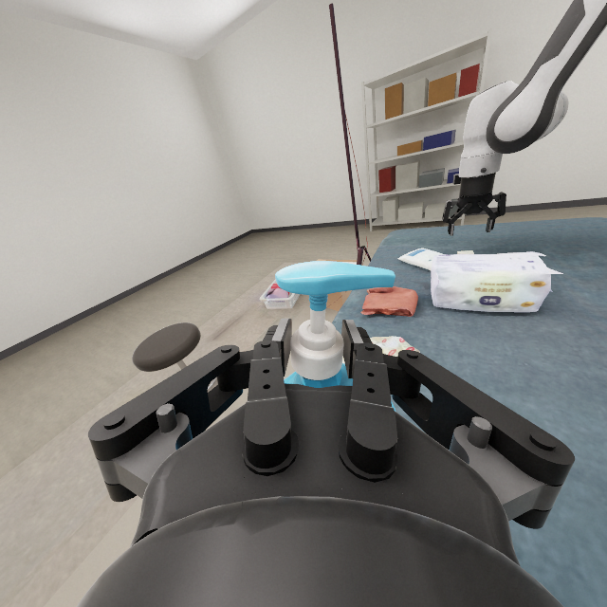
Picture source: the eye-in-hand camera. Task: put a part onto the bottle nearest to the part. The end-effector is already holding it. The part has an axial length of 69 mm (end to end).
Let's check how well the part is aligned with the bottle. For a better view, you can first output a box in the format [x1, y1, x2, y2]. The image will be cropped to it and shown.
[240, 230, 420, 410]
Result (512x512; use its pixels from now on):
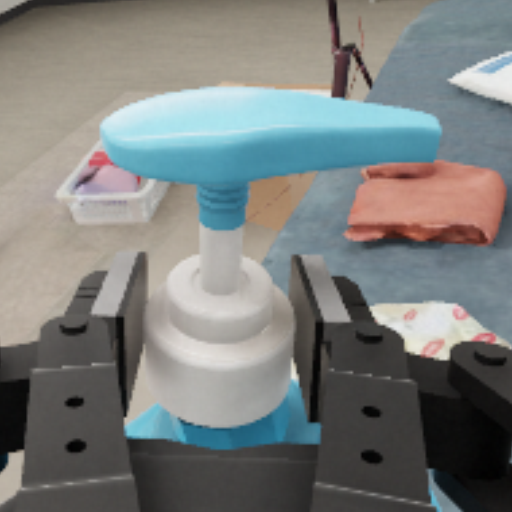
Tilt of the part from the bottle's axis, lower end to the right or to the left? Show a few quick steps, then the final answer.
Lower end at (217, 369)
50 mm back along its center line: (222, 189)
If it were straight, that would be at (174, 195)
The difference has a component of 48.5 px to the right
At about 4.87 px/mm, that's 48.5 / 4.87 = 10.0 mm
Its top leans asin(10.0 / 50) = 12° that way, so its lower end points to the left
So: Left
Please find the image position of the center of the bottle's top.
(221, 382)
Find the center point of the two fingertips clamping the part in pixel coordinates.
(217, 300)
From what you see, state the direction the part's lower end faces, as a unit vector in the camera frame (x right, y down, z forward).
[0.01, 0.86, 0.51]
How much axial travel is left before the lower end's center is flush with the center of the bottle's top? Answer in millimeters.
4.3 mm
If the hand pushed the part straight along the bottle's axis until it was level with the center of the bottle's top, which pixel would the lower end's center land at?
(220, 381)
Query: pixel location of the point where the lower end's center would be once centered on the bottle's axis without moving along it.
(218, 369)
